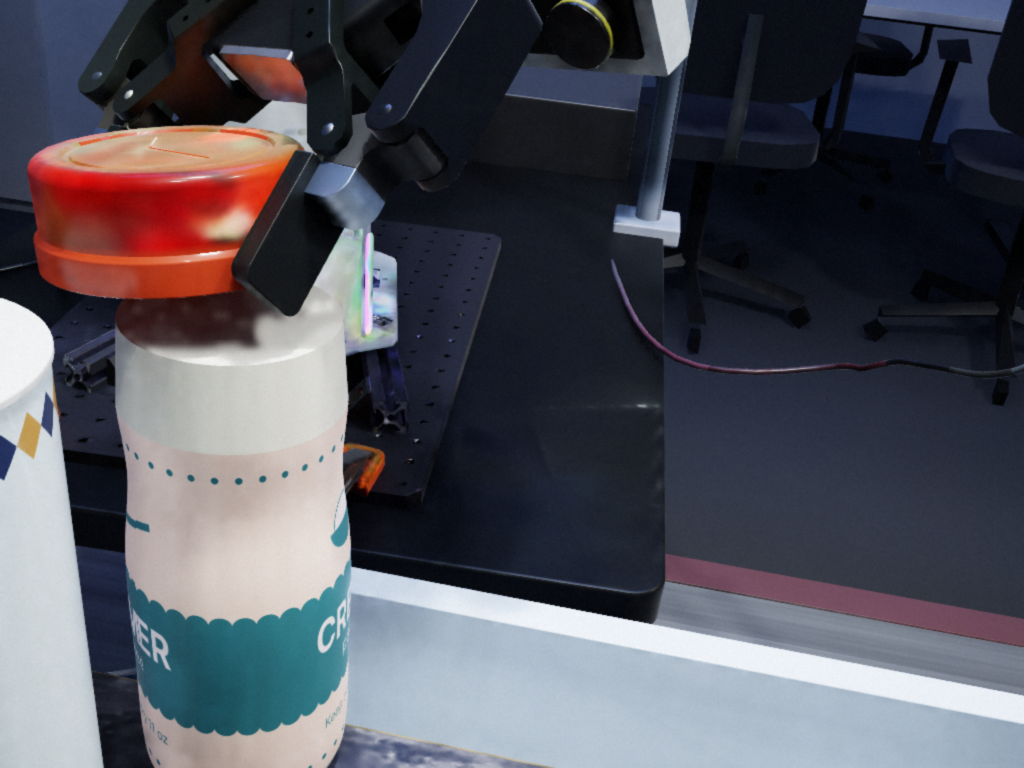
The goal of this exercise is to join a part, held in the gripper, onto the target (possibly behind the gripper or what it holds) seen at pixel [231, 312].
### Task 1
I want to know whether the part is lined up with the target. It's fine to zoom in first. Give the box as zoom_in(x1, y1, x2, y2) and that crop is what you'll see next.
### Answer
zoom_in(0, 0, 600, 600)
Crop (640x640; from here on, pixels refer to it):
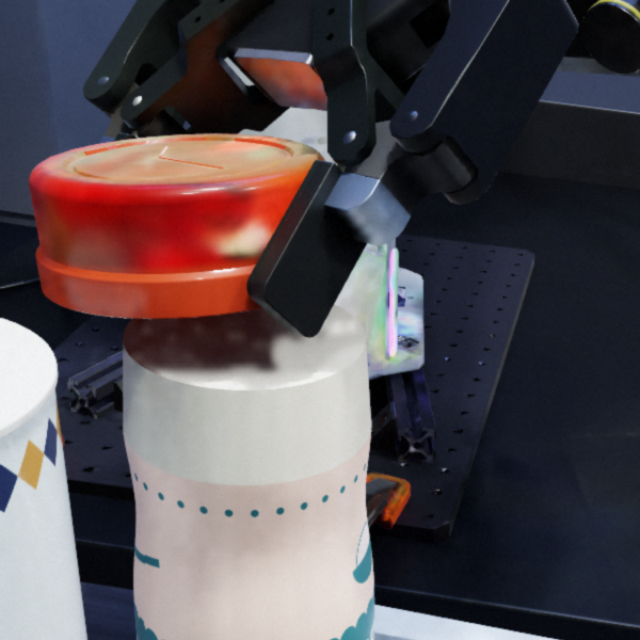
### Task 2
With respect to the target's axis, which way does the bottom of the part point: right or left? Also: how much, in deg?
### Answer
right, 3°
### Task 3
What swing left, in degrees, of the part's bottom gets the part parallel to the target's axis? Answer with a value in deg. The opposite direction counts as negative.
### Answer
+3
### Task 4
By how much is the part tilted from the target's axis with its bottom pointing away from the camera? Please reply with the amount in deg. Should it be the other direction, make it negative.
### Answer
-7
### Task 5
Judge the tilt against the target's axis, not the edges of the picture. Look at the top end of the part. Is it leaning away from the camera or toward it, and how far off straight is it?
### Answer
Away from the camera, 7 degrees
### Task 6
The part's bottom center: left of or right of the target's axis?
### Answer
left
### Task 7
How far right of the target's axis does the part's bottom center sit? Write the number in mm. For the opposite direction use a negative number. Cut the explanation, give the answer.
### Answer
-12.1
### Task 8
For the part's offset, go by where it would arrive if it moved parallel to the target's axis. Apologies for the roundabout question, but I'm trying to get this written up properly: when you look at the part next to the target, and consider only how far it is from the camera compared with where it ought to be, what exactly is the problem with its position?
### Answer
It's too far from the camera
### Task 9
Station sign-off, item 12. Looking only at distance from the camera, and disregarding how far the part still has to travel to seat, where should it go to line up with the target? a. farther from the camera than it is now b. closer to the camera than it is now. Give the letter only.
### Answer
b
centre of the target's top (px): (247, 333)
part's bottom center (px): (196, 273)
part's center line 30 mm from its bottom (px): (182, 159)
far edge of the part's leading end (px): (198, 237)
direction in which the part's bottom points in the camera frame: [0.00, 0.92, 0.39]
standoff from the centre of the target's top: 13.0 mm
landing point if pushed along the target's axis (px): (199, 318)
